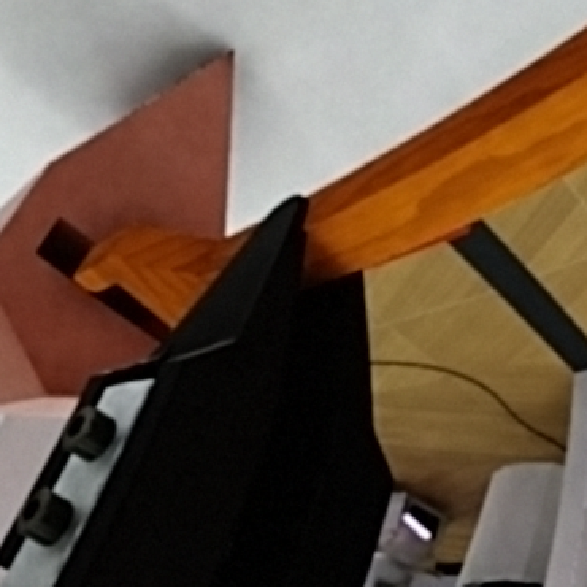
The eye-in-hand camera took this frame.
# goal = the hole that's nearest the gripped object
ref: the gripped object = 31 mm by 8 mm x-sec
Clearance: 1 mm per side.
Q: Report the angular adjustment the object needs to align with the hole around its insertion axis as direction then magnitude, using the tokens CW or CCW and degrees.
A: CCW 4

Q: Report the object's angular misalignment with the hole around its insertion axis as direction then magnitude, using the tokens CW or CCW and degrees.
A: CW 4

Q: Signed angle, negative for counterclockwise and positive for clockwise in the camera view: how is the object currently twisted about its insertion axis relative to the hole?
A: 4°

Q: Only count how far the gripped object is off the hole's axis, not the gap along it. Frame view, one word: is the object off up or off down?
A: down

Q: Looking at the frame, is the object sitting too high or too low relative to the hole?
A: Too low
